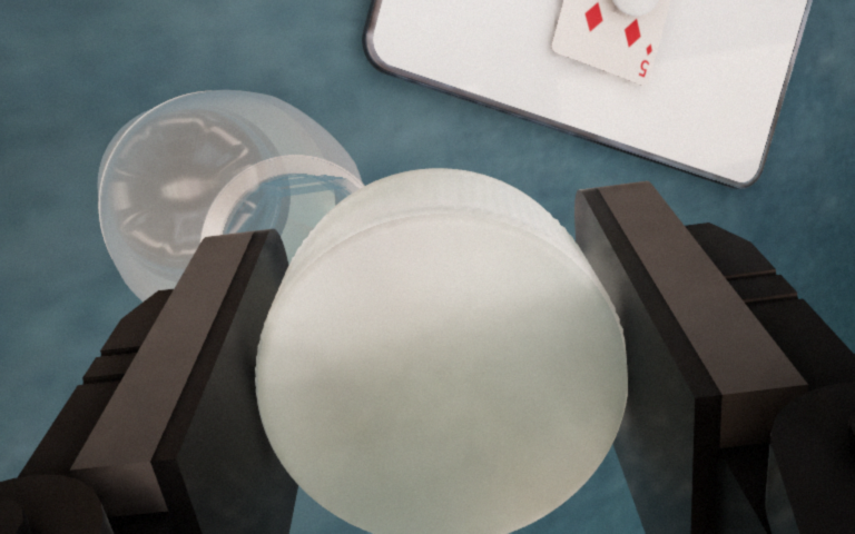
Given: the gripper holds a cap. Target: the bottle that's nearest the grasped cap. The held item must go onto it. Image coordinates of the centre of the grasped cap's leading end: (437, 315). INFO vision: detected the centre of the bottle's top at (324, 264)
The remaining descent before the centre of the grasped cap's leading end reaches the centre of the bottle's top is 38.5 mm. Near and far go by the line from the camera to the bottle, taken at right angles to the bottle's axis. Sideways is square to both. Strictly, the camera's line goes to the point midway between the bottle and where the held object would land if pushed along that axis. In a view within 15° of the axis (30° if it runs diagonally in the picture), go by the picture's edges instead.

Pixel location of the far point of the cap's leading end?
(556, 391)

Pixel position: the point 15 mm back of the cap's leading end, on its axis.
(441, 384)

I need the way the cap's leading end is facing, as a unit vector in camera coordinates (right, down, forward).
[-0.01, -0.33, 0.95]

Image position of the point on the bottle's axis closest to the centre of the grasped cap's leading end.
(419, 317)

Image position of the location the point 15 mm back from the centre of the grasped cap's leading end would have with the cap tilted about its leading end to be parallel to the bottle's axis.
(505, 350)

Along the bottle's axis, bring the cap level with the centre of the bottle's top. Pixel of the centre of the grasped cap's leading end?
(337, 263)

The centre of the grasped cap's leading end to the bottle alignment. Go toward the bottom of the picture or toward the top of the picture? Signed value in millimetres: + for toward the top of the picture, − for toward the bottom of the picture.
-1.1

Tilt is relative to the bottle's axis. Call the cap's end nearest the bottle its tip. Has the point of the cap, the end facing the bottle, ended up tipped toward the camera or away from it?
Away from it

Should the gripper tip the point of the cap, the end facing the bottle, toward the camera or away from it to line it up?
Toward the camera

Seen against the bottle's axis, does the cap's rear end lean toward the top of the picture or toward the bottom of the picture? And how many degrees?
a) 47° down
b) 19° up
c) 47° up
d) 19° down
d

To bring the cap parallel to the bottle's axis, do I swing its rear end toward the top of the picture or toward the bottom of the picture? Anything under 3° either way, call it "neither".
up
